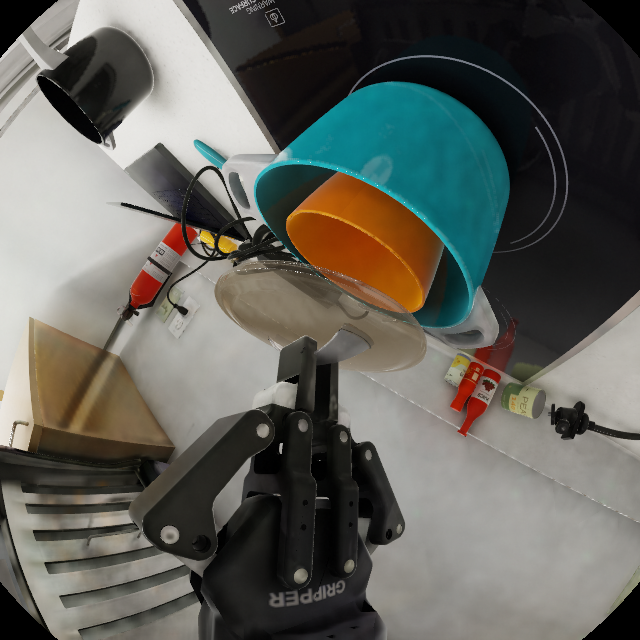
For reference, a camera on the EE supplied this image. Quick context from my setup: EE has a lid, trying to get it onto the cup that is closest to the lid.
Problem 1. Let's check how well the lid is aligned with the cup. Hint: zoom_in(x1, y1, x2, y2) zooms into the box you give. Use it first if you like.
zoom_in(140, 120, 530, 510)
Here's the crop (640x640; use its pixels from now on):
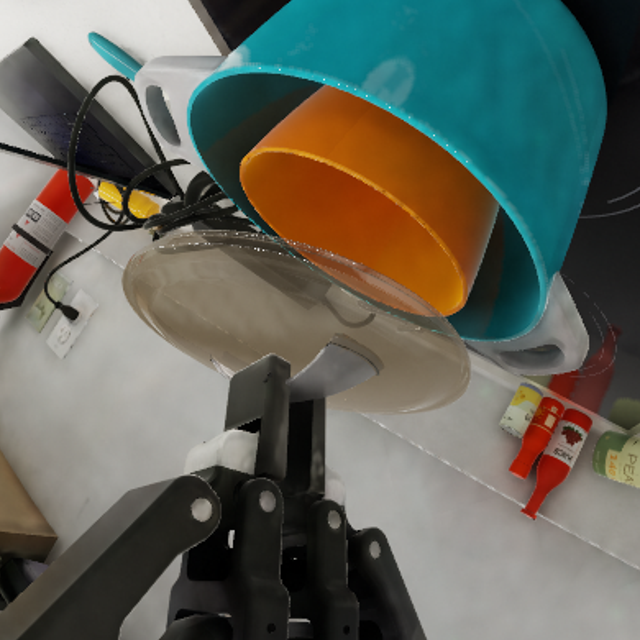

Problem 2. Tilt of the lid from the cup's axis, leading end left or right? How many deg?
left, 14 degrees

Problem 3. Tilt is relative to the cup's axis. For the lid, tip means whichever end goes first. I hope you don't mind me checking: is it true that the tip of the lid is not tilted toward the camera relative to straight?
Yes

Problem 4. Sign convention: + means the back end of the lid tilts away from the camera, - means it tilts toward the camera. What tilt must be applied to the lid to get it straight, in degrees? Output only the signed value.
+15

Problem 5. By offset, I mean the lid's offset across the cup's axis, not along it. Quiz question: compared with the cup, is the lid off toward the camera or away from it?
Away from it

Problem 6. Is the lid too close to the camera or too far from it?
Too far

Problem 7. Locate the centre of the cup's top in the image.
[346, 242]

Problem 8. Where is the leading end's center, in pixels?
[292, 338]

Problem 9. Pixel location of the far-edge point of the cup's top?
[327, 273]

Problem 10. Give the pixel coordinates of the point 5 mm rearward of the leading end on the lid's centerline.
[288, 352]

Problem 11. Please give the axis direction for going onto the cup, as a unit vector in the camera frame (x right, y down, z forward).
[0.54, -0.83, 0.15]

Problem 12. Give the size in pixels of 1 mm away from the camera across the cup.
1.2

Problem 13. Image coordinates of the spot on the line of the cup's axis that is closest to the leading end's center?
[290, 327]

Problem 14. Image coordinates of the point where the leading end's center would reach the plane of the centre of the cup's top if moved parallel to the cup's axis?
[342, 262]

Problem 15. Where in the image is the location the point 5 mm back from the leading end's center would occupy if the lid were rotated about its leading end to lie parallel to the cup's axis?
[284, 351]
